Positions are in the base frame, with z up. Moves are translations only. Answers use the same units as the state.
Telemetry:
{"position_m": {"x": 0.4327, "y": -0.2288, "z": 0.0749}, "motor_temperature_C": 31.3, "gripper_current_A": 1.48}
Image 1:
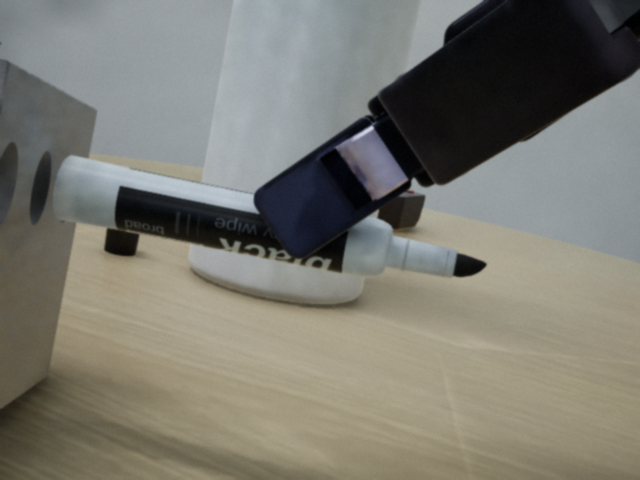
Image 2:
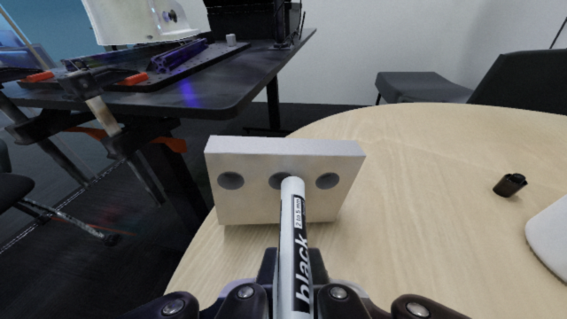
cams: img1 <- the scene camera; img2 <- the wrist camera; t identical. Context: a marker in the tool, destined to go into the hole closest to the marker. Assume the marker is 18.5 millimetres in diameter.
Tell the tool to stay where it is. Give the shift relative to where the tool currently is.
{"x": 0.0000, "y": 0.0000, "z": 0.0000}
